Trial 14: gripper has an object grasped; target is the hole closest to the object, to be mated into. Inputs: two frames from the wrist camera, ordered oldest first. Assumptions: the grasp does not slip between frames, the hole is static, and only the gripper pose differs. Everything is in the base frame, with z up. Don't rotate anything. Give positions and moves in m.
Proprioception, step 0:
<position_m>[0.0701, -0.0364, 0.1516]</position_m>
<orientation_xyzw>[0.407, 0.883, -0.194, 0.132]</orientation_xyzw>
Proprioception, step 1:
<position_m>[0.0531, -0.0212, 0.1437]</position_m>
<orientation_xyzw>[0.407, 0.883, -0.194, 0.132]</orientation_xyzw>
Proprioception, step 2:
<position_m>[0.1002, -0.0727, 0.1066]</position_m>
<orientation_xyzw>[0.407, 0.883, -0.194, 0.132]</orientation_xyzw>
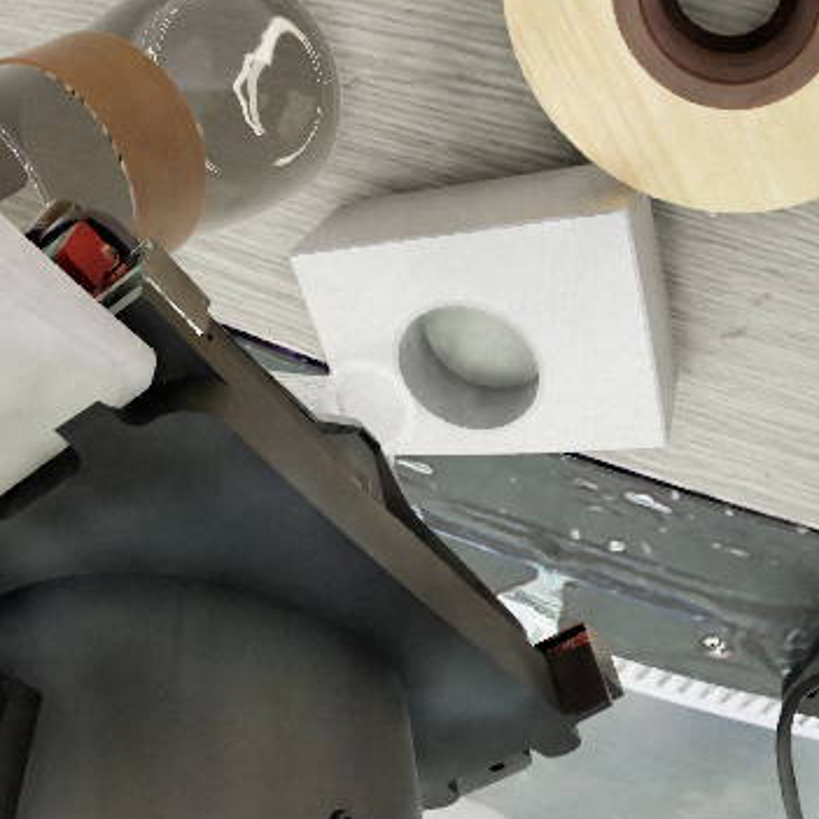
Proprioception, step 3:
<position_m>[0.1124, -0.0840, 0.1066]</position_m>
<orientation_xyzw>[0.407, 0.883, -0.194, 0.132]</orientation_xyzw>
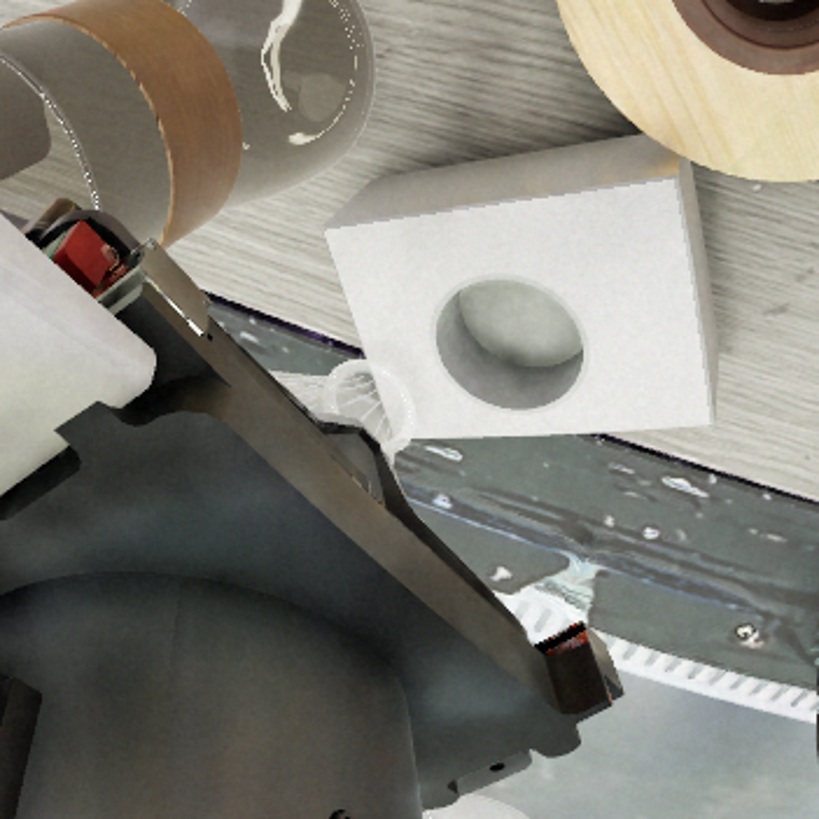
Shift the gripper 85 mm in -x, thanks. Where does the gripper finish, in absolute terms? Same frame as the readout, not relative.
[0.0274, -0.0840, 0.1066]

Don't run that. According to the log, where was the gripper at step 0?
[0.0701, -0.0364, 0.1516]
